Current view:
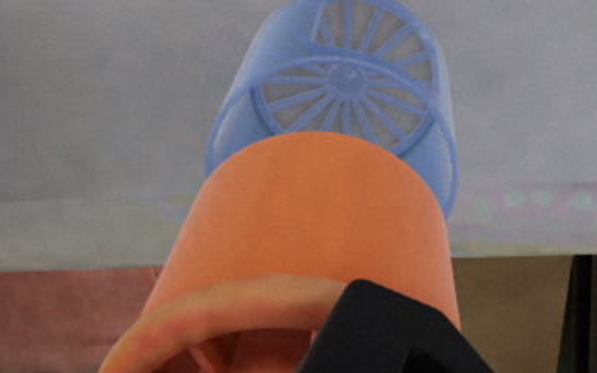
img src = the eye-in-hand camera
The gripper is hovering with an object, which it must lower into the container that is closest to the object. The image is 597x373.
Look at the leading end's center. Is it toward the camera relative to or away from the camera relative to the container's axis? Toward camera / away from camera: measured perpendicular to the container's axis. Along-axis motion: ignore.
Toward
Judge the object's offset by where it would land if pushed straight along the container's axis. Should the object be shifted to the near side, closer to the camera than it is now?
No
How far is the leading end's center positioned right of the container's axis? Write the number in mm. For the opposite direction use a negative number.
0
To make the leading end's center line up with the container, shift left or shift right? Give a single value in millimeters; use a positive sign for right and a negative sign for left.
0
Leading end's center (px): x=318, y=246
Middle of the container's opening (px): x=331, y=175
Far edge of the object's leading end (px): x=301, y=348
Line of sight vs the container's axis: 29°
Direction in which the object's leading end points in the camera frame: [0.00, -0.47, 0.88]
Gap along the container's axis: 32 mm
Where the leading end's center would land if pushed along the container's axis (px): x=331, y=167
